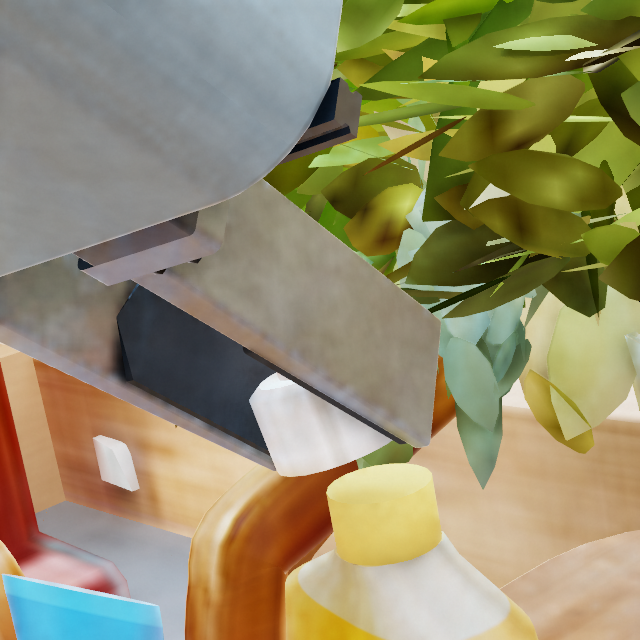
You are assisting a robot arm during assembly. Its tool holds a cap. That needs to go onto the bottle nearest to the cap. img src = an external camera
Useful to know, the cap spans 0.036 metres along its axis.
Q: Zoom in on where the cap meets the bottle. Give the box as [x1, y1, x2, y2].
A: [190, 350, 480, 640]
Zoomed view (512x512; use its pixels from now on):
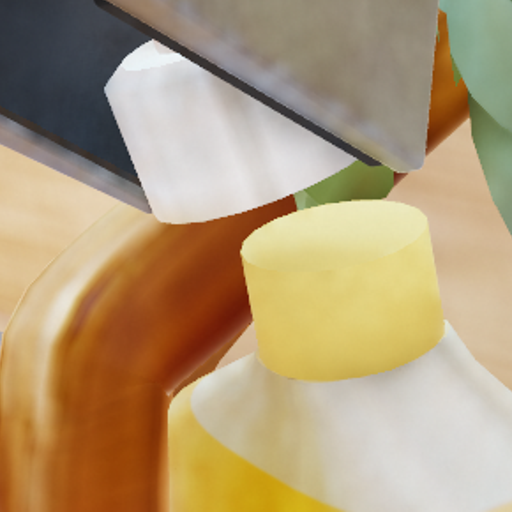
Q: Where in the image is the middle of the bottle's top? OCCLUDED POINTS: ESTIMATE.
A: x=333, y=235
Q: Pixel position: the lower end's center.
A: x=269, y=169
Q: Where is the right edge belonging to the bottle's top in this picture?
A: x=427, y=218
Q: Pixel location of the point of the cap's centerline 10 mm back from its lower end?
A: x=241, y=96
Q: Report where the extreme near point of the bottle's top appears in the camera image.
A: x=340, y=268
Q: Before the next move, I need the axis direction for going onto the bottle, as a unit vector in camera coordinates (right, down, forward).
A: [0.18, 0.96, 0.22]
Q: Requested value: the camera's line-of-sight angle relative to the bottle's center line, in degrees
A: 70°
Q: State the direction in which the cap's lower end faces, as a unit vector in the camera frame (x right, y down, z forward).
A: [0.36, 0.92, 0.15]
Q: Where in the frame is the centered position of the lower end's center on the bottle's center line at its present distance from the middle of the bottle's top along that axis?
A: x=314, y=124
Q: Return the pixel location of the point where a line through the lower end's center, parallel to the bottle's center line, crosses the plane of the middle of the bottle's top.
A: x=291, y=285
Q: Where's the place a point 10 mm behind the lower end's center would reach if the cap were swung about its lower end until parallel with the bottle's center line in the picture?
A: x=255, y=93
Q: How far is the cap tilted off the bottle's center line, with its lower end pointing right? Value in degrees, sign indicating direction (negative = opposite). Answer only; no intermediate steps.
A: 11
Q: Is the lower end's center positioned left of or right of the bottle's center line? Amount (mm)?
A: Left, 7 mm
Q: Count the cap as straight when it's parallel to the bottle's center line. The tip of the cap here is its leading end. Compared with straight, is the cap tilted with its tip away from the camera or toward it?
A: It's tilted with its tip toward the camera.
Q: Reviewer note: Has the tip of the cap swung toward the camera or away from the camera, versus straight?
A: The tip has swung 4° toward the camera.
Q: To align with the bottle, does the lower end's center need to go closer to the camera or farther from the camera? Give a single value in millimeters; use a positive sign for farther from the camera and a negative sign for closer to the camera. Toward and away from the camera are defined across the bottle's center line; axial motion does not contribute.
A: 15
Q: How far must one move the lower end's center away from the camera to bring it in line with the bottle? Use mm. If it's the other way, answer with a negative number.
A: 15
